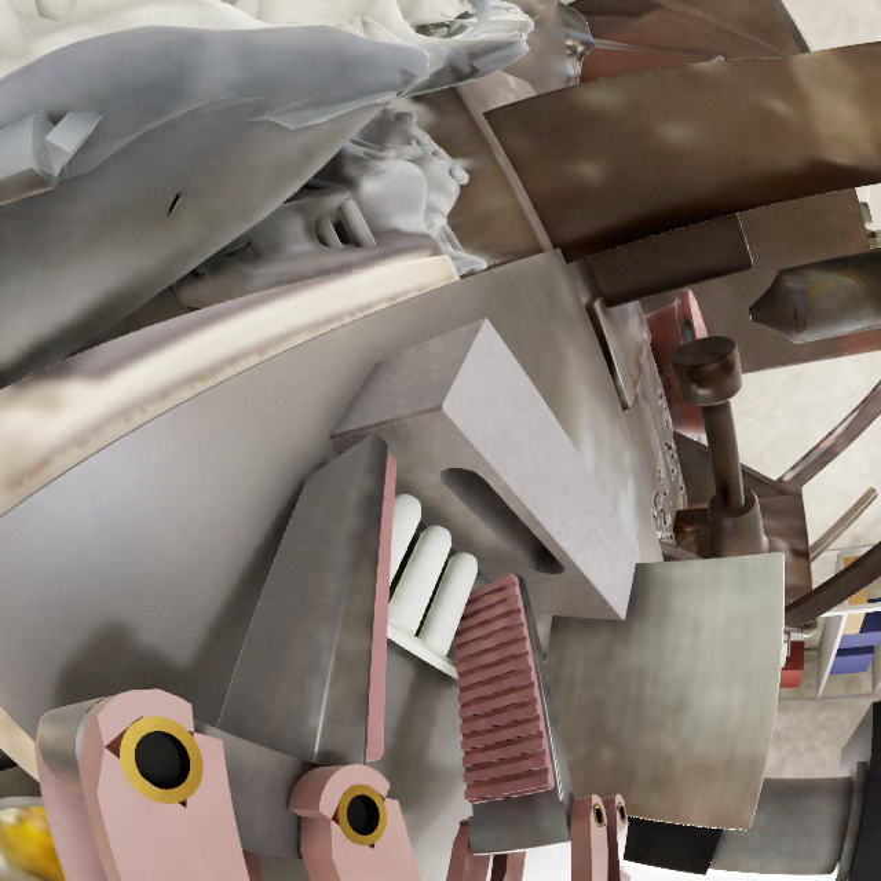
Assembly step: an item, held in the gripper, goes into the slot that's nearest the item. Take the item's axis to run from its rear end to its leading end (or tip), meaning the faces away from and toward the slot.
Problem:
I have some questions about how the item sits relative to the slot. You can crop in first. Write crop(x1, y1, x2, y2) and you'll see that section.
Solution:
crop(250, 190, 720, 660)
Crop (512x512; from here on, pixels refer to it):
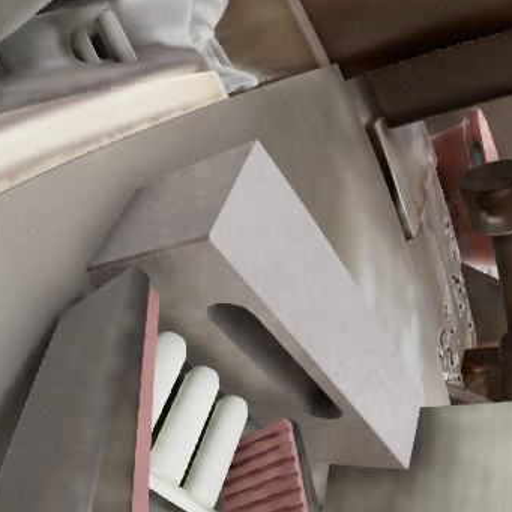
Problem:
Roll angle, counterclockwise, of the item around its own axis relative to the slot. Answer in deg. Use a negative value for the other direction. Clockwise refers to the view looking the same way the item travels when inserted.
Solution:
0
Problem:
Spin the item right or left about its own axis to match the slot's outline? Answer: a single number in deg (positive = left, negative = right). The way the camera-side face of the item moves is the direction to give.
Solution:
0
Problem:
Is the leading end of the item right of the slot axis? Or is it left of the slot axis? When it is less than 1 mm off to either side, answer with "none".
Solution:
left
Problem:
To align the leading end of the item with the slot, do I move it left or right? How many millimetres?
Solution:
right, 20.8 mm
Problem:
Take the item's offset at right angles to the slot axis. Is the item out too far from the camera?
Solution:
Yes
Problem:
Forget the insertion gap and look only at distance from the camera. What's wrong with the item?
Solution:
Too far from the camera.
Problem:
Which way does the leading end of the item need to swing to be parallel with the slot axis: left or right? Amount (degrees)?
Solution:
0°
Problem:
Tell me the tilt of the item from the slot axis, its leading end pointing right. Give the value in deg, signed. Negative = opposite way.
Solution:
0
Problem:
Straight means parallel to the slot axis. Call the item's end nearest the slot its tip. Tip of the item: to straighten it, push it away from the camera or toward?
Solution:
Toward
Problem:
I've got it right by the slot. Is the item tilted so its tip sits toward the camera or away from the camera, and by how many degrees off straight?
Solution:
Tip away from the camera, 6°
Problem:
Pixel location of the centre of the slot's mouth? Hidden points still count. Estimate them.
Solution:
[282, 370]
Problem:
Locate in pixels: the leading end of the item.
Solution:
[190, 356]
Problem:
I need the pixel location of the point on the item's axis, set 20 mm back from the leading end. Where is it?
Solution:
[156, 430]
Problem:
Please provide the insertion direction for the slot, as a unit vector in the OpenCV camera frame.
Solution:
[0.36, -0.76, 0.54]
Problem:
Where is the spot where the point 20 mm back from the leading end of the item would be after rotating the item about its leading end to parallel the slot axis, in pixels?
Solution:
[155, 433]
